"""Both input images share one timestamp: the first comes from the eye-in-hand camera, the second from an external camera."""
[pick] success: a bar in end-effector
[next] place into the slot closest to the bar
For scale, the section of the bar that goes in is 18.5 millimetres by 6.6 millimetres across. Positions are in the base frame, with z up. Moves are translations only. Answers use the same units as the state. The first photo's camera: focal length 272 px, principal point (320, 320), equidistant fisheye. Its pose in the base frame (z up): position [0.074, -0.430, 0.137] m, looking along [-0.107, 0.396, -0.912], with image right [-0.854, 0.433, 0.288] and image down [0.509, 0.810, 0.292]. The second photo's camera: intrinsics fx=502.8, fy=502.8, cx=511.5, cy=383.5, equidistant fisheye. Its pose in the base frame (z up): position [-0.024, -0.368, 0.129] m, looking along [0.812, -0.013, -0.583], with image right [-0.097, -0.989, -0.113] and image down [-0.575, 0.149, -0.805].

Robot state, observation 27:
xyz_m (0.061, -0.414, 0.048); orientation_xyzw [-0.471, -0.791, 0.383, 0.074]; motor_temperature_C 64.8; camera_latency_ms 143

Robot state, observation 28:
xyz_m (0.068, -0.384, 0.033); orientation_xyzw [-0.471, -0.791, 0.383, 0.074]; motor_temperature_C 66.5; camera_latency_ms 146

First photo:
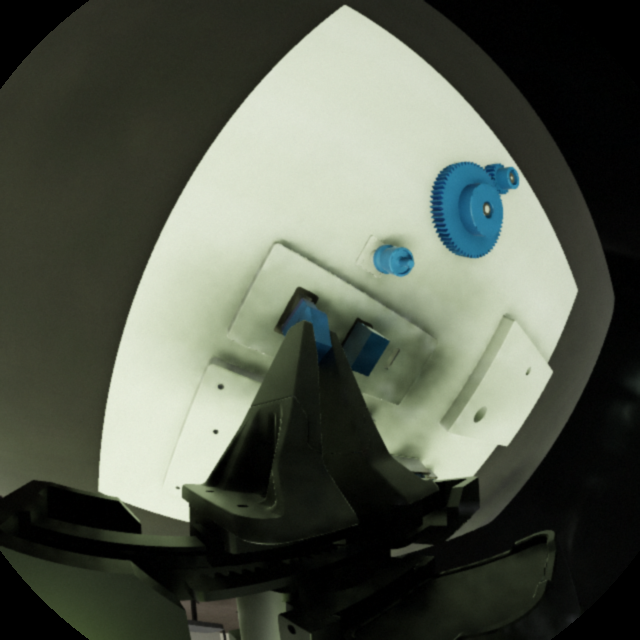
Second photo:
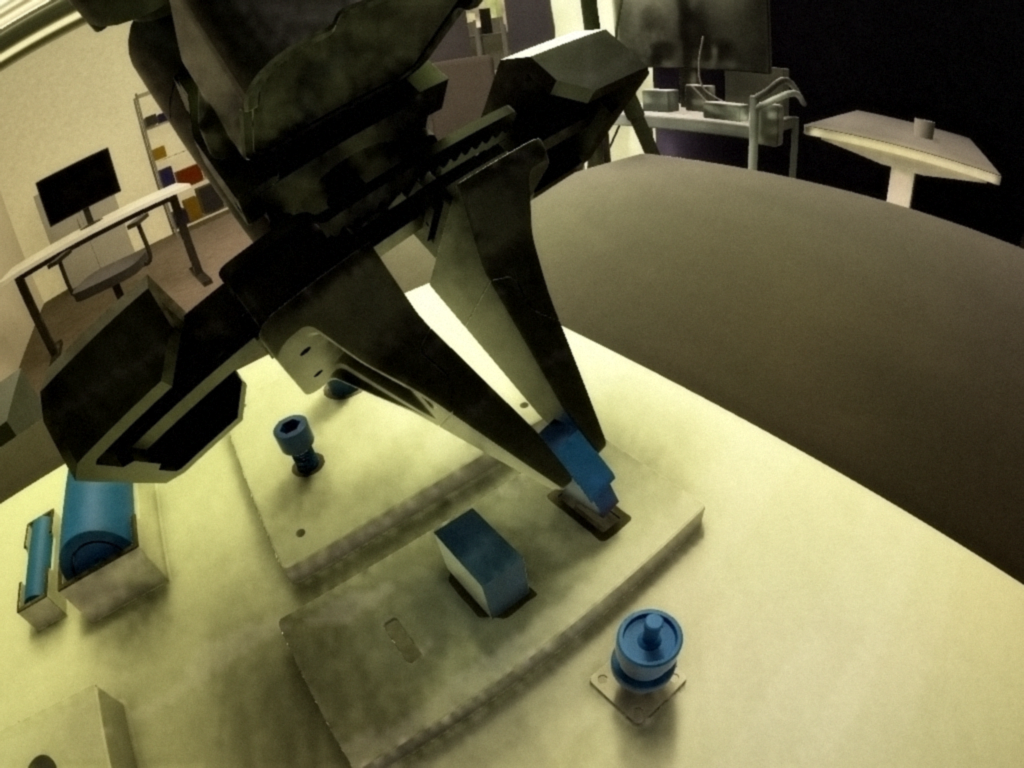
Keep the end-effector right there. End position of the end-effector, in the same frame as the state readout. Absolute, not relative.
(0.068, -0.384, 0.033)
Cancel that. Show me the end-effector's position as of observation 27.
(0.061, -0.414, 0.048)
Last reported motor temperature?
66.5 C
